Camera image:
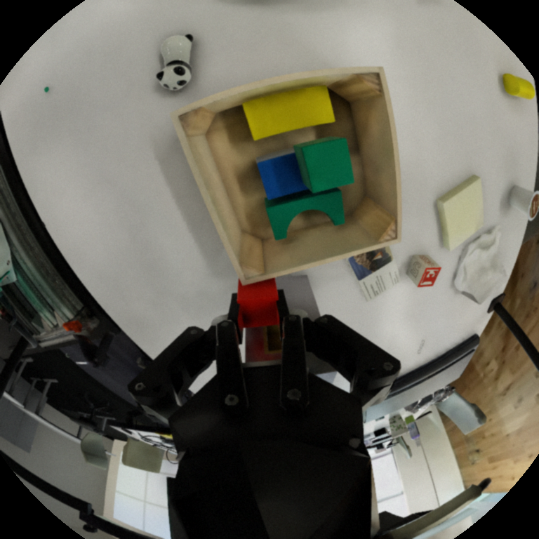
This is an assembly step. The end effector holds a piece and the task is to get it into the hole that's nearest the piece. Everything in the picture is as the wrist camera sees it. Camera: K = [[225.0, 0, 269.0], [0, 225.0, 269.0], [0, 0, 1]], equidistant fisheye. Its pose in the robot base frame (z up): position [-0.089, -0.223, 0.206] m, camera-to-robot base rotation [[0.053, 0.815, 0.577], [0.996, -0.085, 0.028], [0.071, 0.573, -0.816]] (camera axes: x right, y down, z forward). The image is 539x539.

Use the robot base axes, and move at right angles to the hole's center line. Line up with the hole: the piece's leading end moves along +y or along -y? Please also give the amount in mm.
+y, 19.2 mm
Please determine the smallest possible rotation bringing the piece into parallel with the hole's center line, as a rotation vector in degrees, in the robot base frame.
[0, 5, 0]
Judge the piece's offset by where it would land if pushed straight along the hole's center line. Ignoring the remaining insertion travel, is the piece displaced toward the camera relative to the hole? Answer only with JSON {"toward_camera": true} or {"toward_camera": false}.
{"toward_camera": false}
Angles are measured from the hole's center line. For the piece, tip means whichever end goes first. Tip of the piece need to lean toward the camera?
No
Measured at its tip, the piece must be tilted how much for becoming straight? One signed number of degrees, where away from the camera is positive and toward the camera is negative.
+4.7°
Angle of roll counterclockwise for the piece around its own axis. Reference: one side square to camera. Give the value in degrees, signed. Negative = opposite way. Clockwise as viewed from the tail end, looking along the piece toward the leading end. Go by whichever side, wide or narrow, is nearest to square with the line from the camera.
-1.5
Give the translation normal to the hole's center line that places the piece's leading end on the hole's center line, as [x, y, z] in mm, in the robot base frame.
[0.0, 19.2, 12.0]
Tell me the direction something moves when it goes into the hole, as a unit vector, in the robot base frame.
[1.00, 0.00, 0.00]
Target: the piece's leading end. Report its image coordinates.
x=259, y=314
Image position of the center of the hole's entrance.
x=284, y=333
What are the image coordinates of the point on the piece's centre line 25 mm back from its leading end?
x=257, y=290
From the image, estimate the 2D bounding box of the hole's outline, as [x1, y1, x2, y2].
[265, 318, 306, 350]
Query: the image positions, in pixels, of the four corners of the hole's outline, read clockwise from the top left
x=265, y=321, x=299, y=318, x=306, y=346, x=267, y=350
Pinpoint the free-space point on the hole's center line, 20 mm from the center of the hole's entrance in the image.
x=284, y=317
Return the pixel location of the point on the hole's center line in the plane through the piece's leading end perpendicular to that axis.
x=284, y=323
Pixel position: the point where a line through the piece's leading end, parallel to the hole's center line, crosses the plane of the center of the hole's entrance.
x=261, y=325
